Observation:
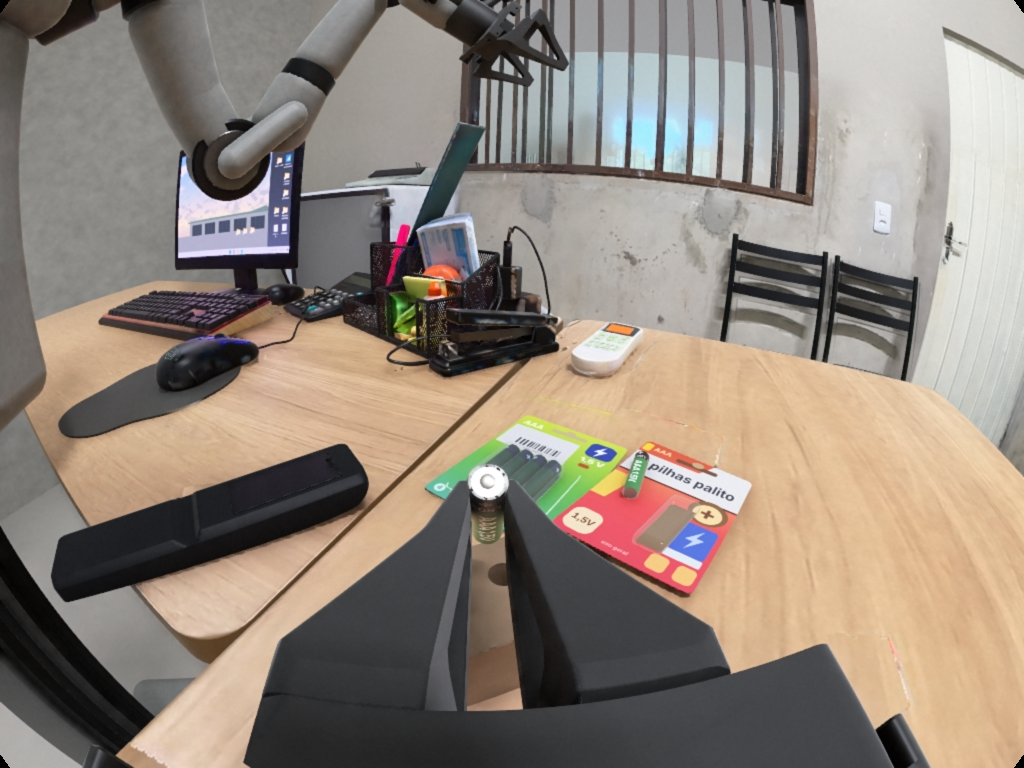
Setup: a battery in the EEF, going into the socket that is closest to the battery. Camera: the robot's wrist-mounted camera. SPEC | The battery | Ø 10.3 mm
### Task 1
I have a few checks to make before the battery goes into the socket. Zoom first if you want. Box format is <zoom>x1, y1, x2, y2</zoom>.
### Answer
<zoom>340, 390, 600, 650</zoom>
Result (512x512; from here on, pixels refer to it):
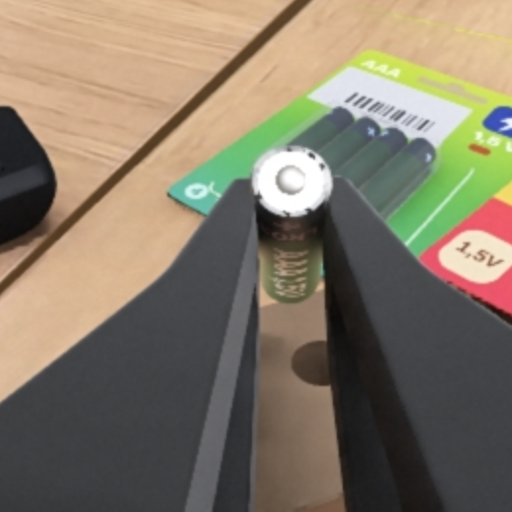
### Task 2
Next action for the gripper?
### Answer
Swing the battery's back end 31° farther from the camera, pivoting on its bottom. Shift the battery 6 mm right and 2 mm farther from the camera. Then guide it straight in.
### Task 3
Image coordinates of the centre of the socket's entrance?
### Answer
(322, 362)
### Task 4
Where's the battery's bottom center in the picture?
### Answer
(289, 275)
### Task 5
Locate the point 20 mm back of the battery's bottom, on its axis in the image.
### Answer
(290, 239)
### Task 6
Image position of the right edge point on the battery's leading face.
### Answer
(320, 276)
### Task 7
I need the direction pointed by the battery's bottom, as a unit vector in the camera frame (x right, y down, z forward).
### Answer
[-0.05, 0.57, 0.82]
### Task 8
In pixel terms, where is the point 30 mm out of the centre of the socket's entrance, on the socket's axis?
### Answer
(326, 247)
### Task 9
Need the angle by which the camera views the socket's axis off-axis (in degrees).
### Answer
41
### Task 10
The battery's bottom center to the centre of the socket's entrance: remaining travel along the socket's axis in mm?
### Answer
25 mm
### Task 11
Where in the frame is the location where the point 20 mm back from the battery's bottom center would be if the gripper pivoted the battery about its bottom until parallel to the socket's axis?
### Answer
(290, 183)
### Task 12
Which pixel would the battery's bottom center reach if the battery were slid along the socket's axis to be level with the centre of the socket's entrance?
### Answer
(289, 371)
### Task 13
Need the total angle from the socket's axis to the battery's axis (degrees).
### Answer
31
